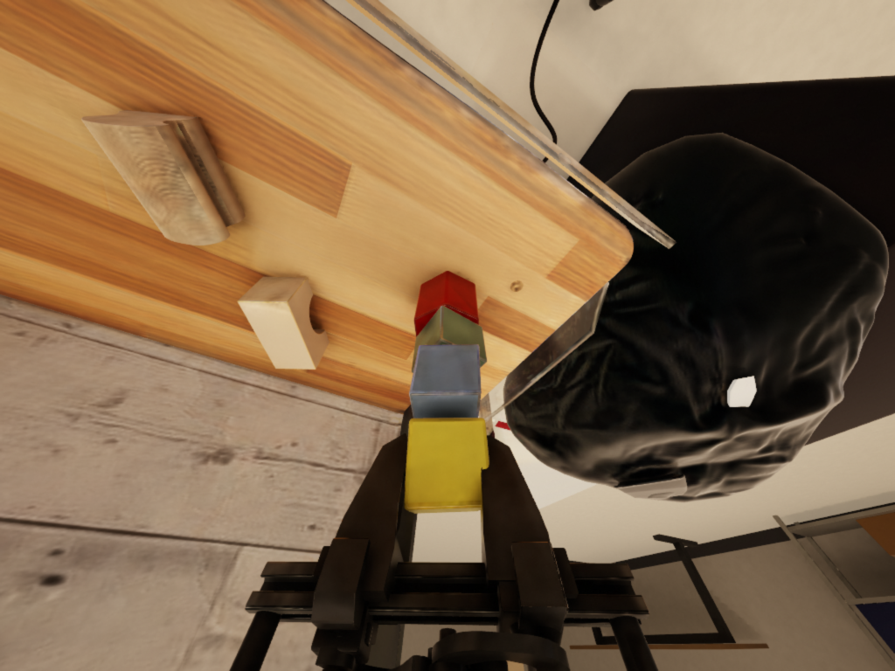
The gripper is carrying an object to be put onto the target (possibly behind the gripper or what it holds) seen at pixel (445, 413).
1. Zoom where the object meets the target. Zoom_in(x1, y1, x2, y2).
zoom_in(370, 370, 550, 550)
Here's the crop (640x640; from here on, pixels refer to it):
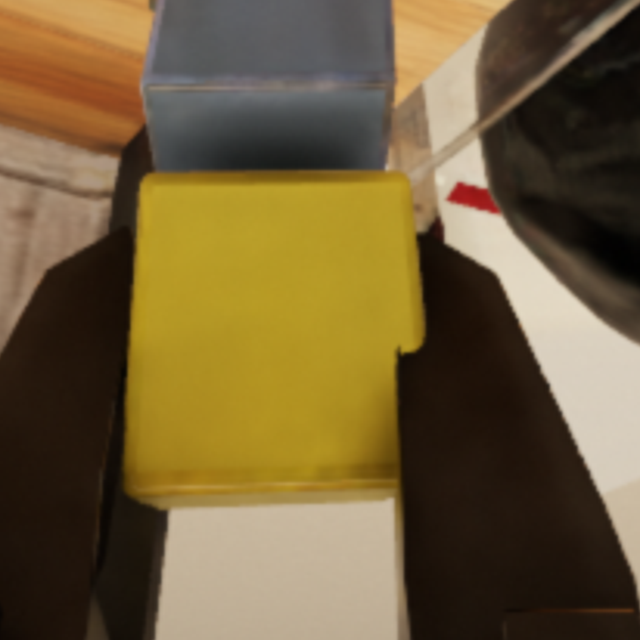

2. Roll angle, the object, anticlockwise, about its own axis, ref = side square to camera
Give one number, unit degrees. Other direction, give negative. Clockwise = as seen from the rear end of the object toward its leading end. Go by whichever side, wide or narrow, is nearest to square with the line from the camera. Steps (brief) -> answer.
Across its leading end, its midline runs from [145, 209] to [388, 206]
Square to the camera, that would run from [145, 211] to [390, 203]
So it's rolled about 4° clockwise
Answer: -4

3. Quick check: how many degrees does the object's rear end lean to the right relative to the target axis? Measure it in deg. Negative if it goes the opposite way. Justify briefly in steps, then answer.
Leading end at [268, 207]
20 mm back along its center line: [273, 397]
If it were straight, that would be at [268, 384]
The difference has a component of 5.2 px to the right
At about 9.55 px/mm, that's 5.2 / 9.55 = 0.5 mm
Its rear end leans asin(0.5 / 20) = 1° that way, so its leading end points to the left
Answer: 1

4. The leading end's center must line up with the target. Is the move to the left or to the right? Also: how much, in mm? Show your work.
Leading end at [268, 207], target at [270, 156]
Gap along the axis ≈ 5.6 mm
Pushed straight on, it lands at [268, 166]
Its miss has a component of 2.0 px to the left
Scale that way ≈ 8.18 px/mm
Offset = 2.0 / 8.18 = 0.2 mm
Answer: 0.2 mm right

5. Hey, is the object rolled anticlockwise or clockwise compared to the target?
clockwise

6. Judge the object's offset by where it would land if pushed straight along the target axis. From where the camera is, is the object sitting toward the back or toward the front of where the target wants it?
back

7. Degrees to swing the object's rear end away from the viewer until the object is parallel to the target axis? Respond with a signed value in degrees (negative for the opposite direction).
-14

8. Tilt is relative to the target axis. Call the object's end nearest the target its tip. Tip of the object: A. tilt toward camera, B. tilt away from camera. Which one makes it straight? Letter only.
B

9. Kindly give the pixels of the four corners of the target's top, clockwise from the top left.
[136, 84], [399, 81], [383, 217], [160, 220]

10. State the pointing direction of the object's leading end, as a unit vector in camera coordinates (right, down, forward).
[-0.03, -0.82, 0.58]

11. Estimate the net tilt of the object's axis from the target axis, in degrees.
14
